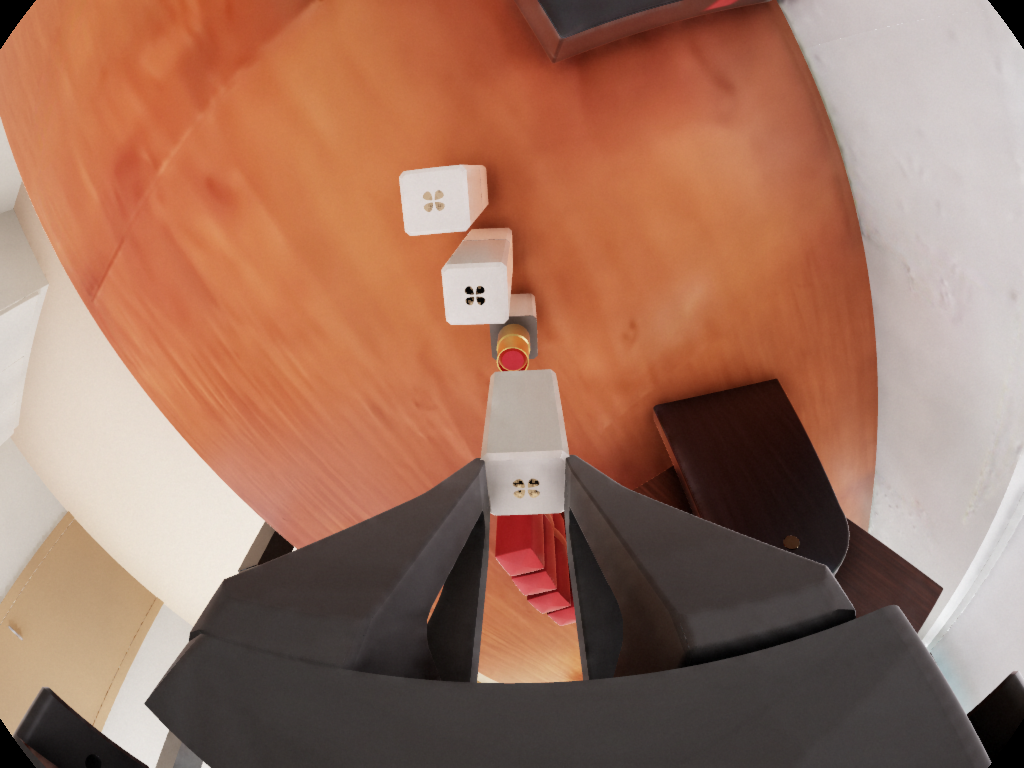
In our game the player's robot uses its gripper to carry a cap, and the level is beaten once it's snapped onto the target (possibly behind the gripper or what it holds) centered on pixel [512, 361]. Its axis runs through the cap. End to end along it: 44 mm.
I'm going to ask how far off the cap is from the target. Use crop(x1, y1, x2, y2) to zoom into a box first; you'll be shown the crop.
crop(420, 310, 640, 530)
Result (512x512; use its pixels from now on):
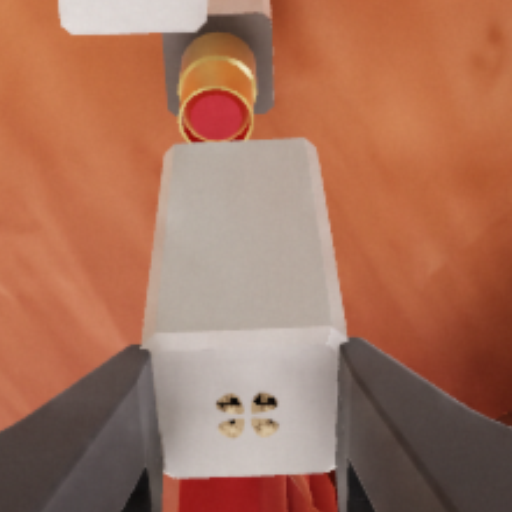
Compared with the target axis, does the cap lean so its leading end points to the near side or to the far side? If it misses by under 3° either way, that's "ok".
ok
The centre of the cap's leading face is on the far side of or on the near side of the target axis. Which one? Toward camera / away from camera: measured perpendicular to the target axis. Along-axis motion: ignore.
Near side
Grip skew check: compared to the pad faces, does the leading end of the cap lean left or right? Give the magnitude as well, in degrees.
0°
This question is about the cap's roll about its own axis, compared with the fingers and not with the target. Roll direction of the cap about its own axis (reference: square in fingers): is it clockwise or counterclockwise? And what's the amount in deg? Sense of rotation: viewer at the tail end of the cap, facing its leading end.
0°
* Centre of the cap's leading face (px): (243, 206)
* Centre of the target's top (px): (215, 120)
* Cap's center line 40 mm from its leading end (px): (247, 392)
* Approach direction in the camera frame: [0.02, -0.49, 0.87]
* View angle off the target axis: 27°
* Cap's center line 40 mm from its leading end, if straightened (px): (244, 396)
